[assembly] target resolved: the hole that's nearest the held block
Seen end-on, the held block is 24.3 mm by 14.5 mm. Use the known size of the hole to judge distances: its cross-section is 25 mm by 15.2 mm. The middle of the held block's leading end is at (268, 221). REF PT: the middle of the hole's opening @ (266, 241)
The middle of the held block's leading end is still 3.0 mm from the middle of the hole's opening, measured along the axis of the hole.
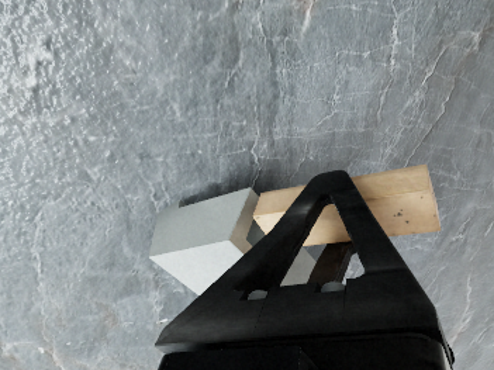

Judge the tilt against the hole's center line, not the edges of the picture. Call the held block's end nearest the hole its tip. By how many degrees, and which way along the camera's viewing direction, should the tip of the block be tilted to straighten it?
7° away from the camera
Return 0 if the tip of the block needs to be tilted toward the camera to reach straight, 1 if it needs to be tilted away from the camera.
1
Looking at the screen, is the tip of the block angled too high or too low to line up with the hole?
Too high
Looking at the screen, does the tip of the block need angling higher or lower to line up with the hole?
Lower
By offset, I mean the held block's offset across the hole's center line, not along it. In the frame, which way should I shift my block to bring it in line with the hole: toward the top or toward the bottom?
bottom
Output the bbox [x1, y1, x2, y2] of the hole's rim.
[245, 211, 284, 270]
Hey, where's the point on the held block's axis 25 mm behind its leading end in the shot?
(317, 214)
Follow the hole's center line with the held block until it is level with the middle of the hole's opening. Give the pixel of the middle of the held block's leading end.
(263, 222)
